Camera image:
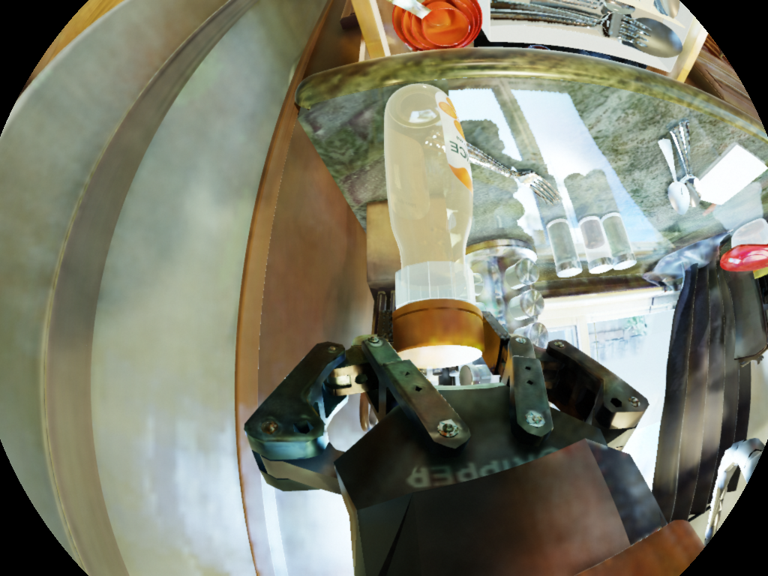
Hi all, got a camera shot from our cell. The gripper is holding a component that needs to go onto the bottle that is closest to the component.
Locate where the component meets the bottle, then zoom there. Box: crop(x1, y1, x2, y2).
crop(350, 260, 520, 430)
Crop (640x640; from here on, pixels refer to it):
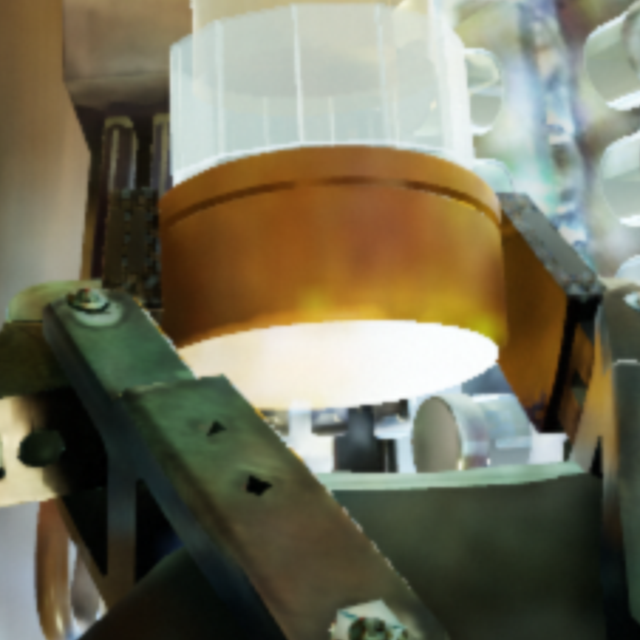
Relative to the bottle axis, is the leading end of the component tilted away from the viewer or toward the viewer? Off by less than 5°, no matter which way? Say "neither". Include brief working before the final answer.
If it were straight, the component would be seen about 80° from end-on
It's seen about 67° from end-on
Its back end leans 80 - 67 = 13° toward the viewer, so its leading end points away from the viewer
Answer: Away
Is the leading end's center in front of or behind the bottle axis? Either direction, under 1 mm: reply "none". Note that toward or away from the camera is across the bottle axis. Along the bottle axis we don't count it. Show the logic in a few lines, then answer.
Leading end at (323, 221), bottle at (321, 180)
Gap along the axis ≈ 7.1 mm
Pushed straight on, it lands at (320, 176)
Its miss has a component of 3.5 px toward the viewer
Scale that way ≈ 1.38 px/mm
Offset = 3.5 / 1.38 = 2.5 mm
Answer: In front
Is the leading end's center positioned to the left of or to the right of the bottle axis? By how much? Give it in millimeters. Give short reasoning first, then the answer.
Leading end at (323, 221), bottle at (321, 180)
Gap along the axis ≈ 7.1 mm
Pushed straight on, it lands at (320, 176)
Its miss has a component of 0.8 px to the left
Scale that way ≈ 6.4 px/mm
Offset = 0.8 / 6.4 = 0.1 mm
Answer: Left, 0.1 mm
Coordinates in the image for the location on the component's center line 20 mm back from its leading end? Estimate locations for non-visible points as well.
(328, 347)
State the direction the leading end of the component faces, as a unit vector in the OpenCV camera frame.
[0.03, -0.87, 0.49]
